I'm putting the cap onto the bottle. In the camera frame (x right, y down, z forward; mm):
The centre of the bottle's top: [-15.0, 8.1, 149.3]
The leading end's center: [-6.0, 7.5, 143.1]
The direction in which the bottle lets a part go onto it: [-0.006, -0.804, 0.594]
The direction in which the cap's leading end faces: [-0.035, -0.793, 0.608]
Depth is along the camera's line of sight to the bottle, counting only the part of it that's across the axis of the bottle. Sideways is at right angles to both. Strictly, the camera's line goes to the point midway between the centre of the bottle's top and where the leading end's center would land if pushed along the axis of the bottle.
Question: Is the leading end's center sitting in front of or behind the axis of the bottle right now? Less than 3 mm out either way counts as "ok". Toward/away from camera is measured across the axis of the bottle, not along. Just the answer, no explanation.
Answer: In front
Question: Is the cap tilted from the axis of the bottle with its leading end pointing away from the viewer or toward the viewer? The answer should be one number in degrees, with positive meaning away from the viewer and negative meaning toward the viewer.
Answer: 1
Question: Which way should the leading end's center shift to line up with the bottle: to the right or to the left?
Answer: Left
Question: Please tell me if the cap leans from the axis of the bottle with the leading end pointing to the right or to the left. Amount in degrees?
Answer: Left, 2°
